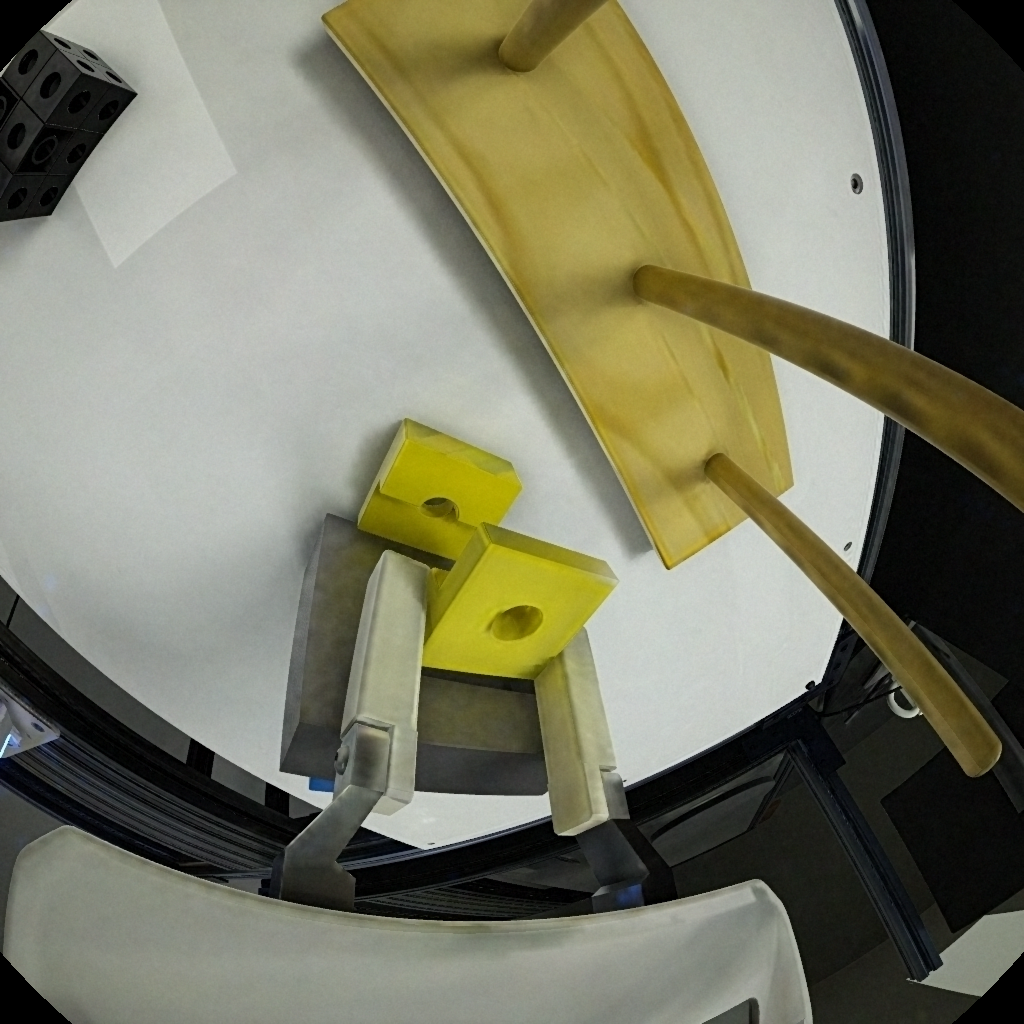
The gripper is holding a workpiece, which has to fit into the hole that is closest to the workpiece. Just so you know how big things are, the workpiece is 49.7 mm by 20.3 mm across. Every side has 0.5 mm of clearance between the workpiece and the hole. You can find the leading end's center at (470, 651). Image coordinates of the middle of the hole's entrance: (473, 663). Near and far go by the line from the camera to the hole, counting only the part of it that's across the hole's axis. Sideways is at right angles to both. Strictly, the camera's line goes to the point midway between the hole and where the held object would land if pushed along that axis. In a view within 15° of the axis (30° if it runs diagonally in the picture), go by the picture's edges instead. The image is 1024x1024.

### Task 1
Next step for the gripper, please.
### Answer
Twist the workpiece 5 degrees clockwise, as seen from its back end. Shift the workpiece 3.3 mm right and 6.0 mm to the far side. Then slide it straight in.
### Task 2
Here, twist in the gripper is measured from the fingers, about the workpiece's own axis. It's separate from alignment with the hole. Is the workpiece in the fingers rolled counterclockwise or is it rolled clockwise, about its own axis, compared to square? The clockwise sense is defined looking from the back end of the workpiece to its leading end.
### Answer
counterclockwise
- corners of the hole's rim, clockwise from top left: (408, 627), (523, 653), (536, 694), (412, 673)
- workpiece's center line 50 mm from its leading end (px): (549, 545)
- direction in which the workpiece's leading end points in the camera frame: [-0.51, 0.78, 0.37]
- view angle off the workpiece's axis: 52 degrees
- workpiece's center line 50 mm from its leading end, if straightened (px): (548, 547)
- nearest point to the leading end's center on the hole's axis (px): (484, 648)
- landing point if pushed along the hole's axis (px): (459, 666)
